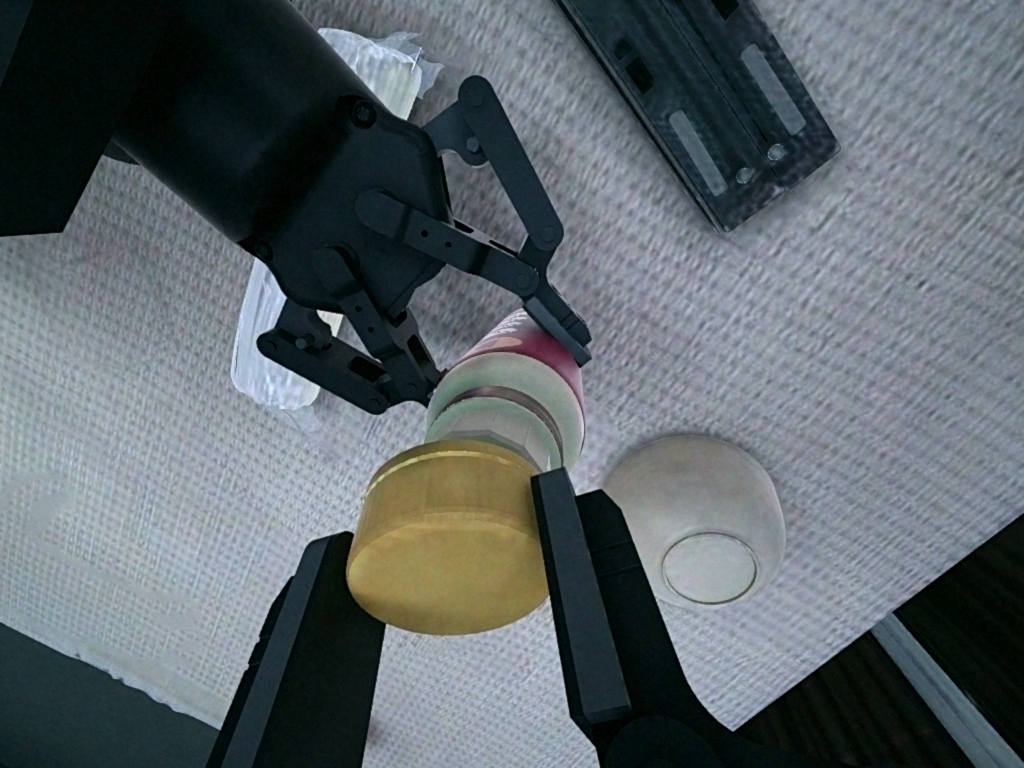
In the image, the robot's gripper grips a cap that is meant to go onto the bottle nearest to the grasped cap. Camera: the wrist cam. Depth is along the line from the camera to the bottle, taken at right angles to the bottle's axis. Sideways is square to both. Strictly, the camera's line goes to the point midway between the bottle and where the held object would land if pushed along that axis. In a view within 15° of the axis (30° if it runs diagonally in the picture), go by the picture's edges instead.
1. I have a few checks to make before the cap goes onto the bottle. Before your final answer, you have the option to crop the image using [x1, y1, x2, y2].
[280, 390, 560, 670]
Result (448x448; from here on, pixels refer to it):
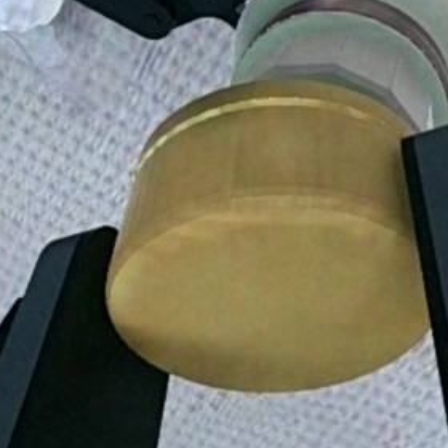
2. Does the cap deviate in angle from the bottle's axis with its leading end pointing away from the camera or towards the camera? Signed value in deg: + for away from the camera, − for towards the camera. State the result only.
-10
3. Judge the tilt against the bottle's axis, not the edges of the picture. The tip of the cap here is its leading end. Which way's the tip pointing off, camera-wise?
Toward the camera.
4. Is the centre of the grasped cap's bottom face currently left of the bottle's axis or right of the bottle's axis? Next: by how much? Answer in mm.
3.3 mm left
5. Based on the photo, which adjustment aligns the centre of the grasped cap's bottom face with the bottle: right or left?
Right
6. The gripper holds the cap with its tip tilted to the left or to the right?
The tip is tilted to the left.
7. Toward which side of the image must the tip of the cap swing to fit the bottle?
Right
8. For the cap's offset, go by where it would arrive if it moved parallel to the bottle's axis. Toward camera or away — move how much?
0.7 mm away from the camera.
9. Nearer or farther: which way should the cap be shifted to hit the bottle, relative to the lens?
Farther
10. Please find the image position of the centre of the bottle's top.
(318, 166)
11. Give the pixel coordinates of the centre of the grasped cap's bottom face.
(286, 187)
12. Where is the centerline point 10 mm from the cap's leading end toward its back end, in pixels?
(282, 252)
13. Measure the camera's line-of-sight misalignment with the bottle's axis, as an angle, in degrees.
36
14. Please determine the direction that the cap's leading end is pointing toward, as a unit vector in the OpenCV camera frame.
[-0.07, -0.55, 0.83]
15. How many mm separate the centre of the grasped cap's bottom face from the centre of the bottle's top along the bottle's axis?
8.2 mm
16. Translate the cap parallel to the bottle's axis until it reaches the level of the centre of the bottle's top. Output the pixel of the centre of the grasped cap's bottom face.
(300, 154)
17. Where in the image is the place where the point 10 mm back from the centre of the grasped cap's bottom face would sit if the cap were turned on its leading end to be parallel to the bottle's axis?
(264, 236)
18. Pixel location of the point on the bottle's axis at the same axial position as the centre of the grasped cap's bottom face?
(306, 200)
